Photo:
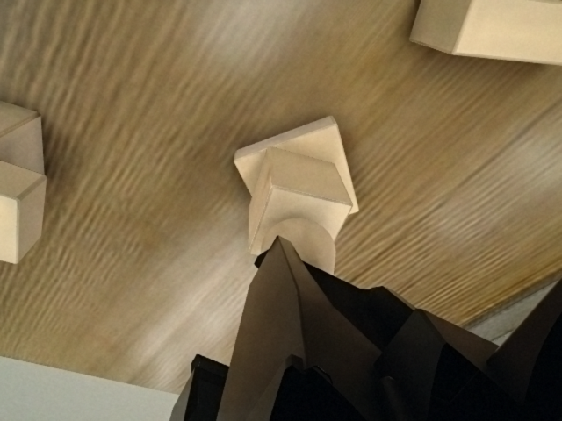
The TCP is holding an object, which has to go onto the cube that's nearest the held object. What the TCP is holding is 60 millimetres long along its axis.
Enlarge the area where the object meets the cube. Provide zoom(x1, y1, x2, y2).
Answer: zoom(180, 90, 400, 310)
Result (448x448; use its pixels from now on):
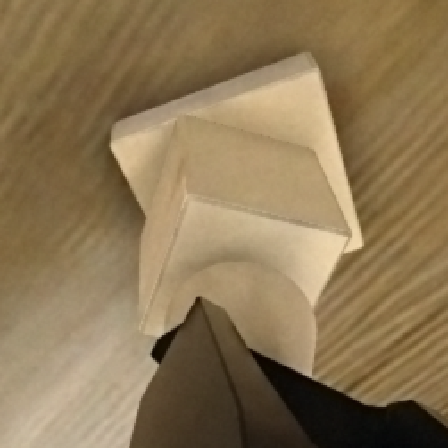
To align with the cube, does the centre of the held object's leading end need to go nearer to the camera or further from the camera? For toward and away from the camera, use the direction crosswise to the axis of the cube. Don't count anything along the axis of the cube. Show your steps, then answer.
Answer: Leading end at [239, 331], cube at [241, 287]
Gap along the axis ≈ 9.4 mm
Pushed straight on, it lands at [232, 292]
Its miss has a component of 3.2 px further from the camera
Scale that way ≈ 4.36 px/mm
Offset = 3.2 / 4.36 = 0.7 mm
Final answer: Nearer
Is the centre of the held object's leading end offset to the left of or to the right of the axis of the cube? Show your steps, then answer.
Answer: Leading end at [239, 331], cube at [241, 287]
Gap along the axis ≈ 9.4 mm
Pushed straight on, it lands at [232, 292]
Its miss has a component of 9.5 px to the left
Scale that way ≈ 5.79 px/mm
Offset = 9.5 / 5.79 = 1.6 mm
Final answer: Left
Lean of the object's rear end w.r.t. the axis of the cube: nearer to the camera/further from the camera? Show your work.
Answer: Leading end at [239, 331]
10 mm back along its center line: [238, 362]
If it were straight, that would be at [247, 379]
The difference has a component of 15.1 px nearer to the camera
At about 4.61 px/mm, that's 15.1 / 4.61 = 3.3 mm
Its rear end leans asin(3.3 / 10) = 19° that way, so its leading end points further from the camera
Final answer: Nearer
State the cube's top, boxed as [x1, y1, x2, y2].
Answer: [136, 194, 357, 361]
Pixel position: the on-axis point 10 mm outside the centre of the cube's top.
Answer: [249, 328]
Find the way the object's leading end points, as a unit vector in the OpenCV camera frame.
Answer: [0.06, -0.32, 0.95]
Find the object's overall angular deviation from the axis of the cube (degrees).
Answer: 20
